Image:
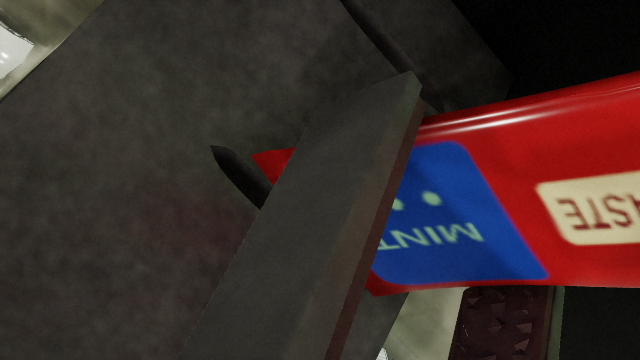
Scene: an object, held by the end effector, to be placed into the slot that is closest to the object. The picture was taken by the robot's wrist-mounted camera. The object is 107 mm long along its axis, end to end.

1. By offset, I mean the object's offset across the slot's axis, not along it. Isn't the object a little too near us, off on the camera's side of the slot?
No
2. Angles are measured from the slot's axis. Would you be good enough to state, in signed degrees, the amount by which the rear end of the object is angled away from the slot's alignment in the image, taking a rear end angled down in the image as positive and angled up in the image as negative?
+2°
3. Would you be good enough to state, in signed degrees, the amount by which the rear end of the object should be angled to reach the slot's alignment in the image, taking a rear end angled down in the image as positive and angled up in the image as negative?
-2°
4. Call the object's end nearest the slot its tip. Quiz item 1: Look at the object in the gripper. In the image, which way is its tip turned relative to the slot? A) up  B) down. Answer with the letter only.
A
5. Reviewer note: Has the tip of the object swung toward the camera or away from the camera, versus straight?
The tip has swung 8° toward the camera.
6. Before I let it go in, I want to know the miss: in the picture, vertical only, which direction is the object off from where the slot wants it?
Down
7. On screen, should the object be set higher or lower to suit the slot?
higher
